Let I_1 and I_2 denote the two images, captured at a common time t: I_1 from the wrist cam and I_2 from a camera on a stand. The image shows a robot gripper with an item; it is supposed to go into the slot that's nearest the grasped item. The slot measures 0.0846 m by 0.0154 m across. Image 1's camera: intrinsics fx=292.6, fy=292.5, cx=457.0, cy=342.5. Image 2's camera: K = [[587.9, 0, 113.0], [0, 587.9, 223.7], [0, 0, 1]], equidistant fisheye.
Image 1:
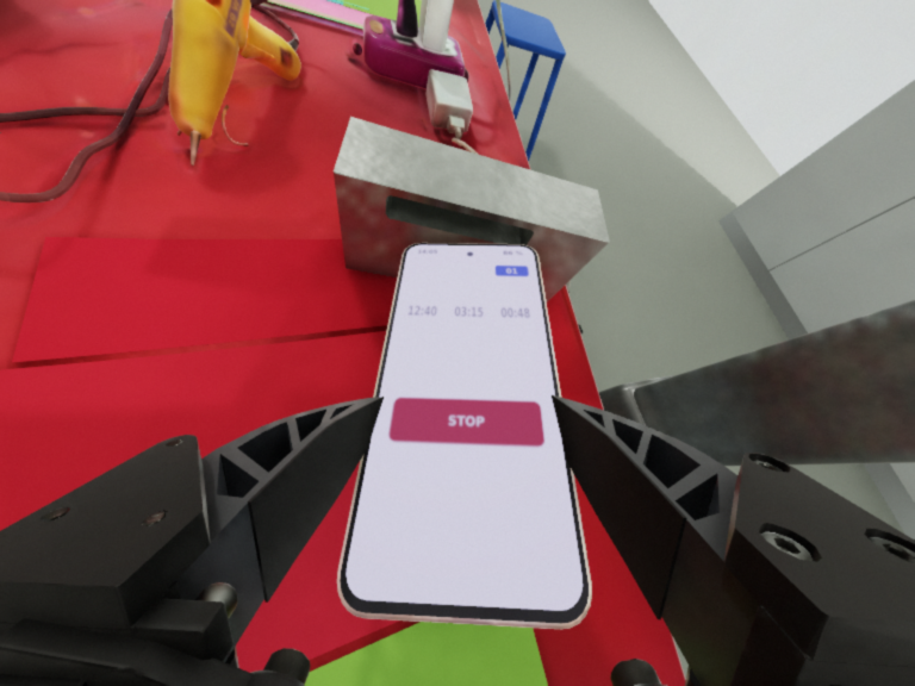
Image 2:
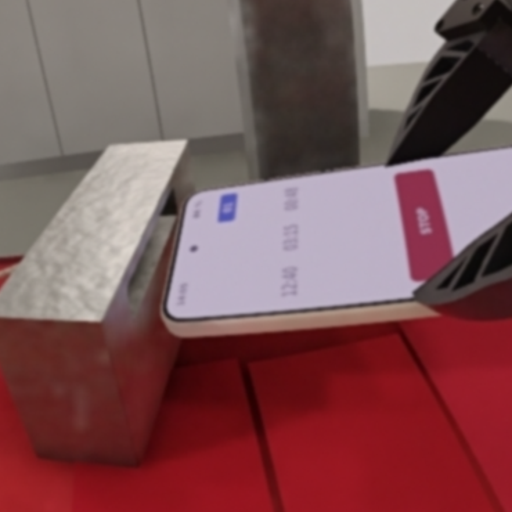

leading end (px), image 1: (470, 248)
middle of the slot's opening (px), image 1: (461, 224)
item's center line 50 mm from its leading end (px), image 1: (468, 313)
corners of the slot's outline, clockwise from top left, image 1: (386, 194), (535, 231), (523, 249), (385, 217)
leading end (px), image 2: (174, 259)
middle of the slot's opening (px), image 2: (156, 245)
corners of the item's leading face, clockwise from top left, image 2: (181, 198), (187, 212), (164, 329), (156, 316)
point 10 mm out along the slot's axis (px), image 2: (179, 244)
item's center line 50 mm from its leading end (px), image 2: (286, 246)
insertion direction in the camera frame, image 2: [-0.94, 0.02, 0.34]
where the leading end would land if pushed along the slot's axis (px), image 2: (165, 259)
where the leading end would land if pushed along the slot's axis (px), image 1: (470, 243)
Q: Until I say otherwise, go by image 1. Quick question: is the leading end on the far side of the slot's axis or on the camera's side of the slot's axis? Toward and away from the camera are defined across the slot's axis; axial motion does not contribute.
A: far side
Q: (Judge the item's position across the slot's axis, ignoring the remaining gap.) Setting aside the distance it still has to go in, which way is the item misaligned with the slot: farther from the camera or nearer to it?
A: Farther
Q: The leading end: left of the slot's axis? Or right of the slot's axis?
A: right
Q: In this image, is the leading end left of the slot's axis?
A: no
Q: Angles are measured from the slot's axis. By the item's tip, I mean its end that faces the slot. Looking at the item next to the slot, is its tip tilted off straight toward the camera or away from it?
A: Its tip is tilted off away from the camera.
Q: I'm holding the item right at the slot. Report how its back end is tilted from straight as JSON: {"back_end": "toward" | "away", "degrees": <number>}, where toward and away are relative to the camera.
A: {"back_end": "toward", "degrees": 8}
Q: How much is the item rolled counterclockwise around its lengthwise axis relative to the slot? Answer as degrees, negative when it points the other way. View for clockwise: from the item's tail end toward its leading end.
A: 16
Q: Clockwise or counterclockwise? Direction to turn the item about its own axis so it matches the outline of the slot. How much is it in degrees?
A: clockwise, 16°
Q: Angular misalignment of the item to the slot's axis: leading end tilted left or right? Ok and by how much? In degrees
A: 0°
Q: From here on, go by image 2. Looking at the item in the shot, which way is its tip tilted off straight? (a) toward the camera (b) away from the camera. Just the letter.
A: b
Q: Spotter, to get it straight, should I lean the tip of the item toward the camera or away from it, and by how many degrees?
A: Toward the camera, 6°
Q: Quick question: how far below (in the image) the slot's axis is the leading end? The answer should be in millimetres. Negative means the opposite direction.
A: 6.2
